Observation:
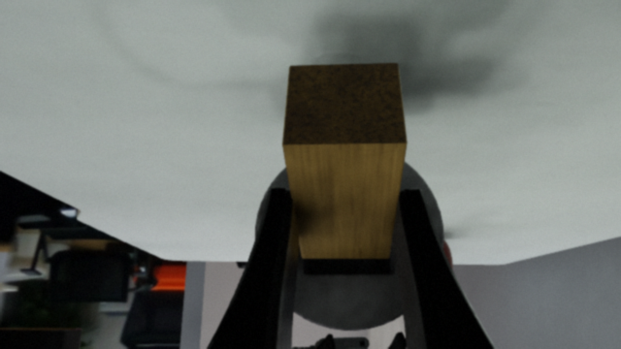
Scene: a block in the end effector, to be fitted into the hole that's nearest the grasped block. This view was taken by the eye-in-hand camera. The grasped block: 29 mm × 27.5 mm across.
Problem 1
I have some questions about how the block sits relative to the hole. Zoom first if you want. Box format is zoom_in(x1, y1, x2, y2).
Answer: zoom_in(150, 29, 470, 349)
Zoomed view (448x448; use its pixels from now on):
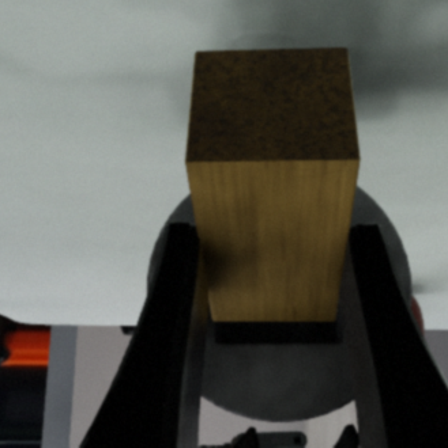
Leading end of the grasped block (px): (273, 270)
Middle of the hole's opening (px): (277, 283)
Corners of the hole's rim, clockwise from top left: (215, 226), (337, 224), (343, 343), (214, 344)
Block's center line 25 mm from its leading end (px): (272, 211)
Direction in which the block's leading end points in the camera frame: [0.06, 0.59, 0.80]
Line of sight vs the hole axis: 9°
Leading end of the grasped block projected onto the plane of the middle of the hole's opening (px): (273, 276)
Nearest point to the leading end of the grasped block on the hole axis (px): (277, 278)

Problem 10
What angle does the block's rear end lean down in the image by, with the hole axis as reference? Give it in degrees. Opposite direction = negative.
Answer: -20

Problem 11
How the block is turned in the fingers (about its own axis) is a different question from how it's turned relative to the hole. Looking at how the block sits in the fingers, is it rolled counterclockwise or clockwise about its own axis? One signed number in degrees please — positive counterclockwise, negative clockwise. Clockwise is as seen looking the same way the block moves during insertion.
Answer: -1

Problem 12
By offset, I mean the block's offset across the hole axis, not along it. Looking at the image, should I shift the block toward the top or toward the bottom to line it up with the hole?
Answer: Shift it toward the bottom of the image.

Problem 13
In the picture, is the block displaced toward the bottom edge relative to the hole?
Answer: No

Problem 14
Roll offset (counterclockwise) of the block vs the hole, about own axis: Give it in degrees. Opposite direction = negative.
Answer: 0

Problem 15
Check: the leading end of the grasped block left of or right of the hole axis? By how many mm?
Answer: 1.1 mm left

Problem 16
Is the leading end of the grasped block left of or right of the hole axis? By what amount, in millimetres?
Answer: 1.1 mm left
